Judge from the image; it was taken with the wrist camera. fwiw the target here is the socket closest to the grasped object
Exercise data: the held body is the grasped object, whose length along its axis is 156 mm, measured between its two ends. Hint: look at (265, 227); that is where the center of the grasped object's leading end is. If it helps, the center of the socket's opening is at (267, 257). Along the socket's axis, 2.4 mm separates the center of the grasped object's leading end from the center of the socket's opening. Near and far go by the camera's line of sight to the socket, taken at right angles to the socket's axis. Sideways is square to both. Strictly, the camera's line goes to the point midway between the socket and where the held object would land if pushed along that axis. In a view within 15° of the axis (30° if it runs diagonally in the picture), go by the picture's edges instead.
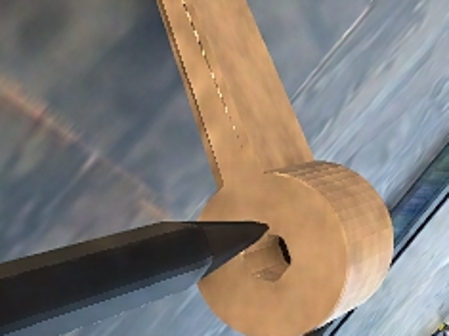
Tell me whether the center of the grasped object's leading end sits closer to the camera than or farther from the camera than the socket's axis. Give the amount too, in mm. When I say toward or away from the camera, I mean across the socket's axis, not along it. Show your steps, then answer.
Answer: Leading end at (265, 227), socket at (267, 257)
Gap along the axis ≈ 2.4 mm
Pushed straight in, it lands at (272, 225)
Its miss has a component of 15.6 px closer to the camera
Scale that way ≈ 7.78 px/mm
Offset = 15.6 / 7.78 = 2.0 mm
=> 2.0 mm closer

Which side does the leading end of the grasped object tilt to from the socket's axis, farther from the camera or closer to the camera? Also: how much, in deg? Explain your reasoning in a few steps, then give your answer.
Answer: Leading end at (265, 227)
50 mm back along its center line: (17, 304)
If it were straight, that would be at (49, 295)
The difference has a component of 33.8 px farther from the camera
At about 10.24 px/mm, that's 33.8 / 10.24 = 3.3 mm
Its rear end leans asin(3.3 / 50) = 4° that way, so its leading end points closer to the camera
=> 4° closer
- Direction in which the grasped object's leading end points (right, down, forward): [0.45, 0.00, 0.90]
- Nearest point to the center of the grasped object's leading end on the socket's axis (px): (259, 259)
